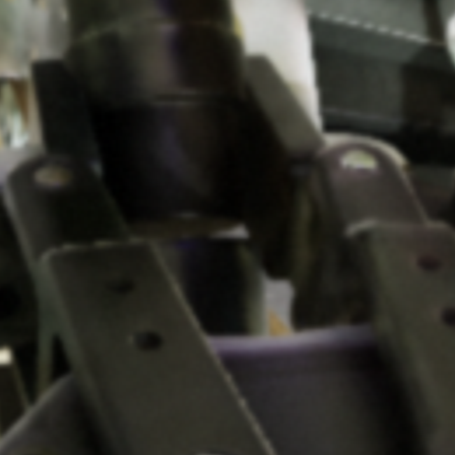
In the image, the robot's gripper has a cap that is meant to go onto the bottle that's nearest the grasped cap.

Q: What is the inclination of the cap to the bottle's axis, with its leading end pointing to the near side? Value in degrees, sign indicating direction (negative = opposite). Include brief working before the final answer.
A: If it were straight, the cap would be seen about 83° from end-on
It's seen about 83° from end-on
Its tail end leans 83 - 83 = 0°
So: 0
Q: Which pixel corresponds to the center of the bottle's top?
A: (166, 230)
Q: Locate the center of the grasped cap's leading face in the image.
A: (166, 250)
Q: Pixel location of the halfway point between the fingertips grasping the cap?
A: (145, 107)
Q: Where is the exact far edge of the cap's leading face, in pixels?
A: (166, 261)
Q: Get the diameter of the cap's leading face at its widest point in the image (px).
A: 193
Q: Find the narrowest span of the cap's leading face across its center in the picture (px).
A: 25
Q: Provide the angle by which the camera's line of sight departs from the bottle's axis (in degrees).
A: 82
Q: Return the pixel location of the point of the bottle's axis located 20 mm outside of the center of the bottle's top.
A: (173, 358)
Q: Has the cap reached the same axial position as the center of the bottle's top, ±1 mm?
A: no
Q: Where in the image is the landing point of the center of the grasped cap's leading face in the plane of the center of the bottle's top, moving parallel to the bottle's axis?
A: (164, 229)
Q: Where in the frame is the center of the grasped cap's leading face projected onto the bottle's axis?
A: (167, 251)
